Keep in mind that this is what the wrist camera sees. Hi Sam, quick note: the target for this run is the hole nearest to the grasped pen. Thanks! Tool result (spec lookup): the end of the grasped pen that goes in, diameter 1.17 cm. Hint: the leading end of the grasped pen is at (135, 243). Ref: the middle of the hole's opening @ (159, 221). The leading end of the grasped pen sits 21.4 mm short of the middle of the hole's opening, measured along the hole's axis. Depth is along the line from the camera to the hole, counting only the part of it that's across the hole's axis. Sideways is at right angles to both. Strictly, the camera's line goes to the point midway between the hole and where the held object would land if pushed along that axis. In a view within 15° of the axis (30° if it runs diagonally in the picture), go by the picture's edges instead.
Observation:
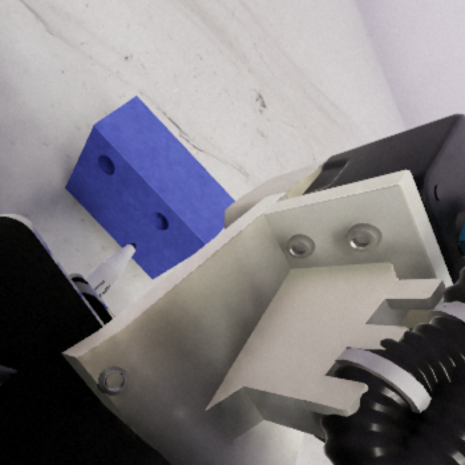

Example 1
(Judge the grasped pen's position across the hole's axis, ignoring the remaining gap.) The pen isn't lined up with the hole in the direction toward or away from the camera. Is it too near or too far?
Too far

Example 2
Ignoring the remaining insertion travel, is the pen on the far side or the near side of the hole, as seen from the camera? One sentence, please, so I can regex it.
It is on the far side.

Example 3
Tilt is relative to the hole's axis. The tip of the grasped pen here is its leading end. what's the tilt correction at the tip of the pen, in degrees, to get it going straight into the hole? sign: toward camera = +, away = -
+7°

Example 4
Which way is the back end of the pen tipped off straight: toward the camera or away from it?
The back end is tipped toward the camera.
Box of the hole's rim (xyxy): [150, 211, 168, 230]
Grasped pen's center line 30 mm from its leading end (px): (105, 275)
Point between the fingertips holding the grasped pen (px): (43, 337)
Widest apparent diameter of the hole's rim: 22 px
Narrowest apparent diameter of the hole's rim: 14 px
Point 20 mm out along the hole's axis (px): (138, 241)
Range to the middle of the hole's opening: 21.5 cm
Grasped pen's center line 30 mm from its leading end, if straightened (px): (101, 276)
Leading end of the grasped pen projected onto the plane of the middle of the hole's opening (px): (157, 222)
